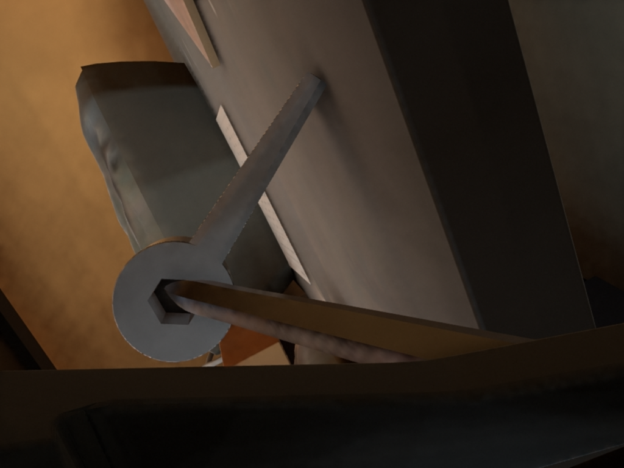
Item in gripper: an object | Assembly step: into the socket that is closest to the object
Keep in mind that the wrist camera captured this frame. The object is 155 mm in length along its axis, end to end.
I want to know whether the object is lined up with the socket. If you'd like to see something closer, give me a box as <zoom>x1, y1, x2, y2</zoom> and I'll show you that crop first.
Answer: <zoom>80, 210, 230, 360</zoom>
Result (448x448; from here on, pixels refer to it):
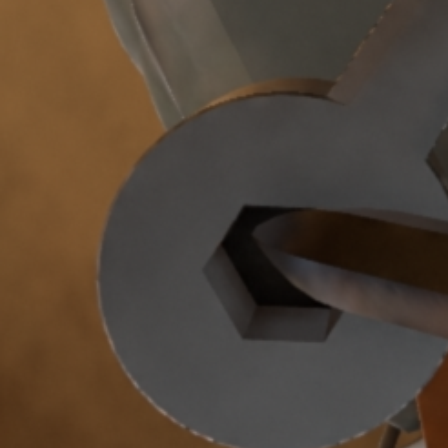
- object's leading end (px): [260, 234]
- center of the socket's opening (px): [283, 274]
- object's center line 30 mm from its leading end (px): [405, 268]
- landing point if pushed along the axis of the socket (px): [269, 218]
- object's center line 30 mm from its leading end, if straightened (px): [233, 284]
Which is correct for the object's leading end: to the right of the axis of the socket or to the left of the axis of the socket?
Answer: left
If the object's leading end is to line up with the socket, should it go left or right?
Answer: right
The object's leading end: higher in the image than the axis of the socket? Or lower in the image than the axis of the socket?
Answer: higher
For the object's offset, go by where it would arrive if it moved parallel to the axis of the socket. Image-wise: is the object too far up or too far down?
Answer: Too far up
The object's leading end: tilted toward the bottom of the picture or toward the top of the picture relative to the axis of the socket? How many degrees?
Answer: down, 1°
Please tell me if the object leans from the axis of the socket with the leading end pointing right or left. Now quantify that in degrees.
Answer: left, 24°
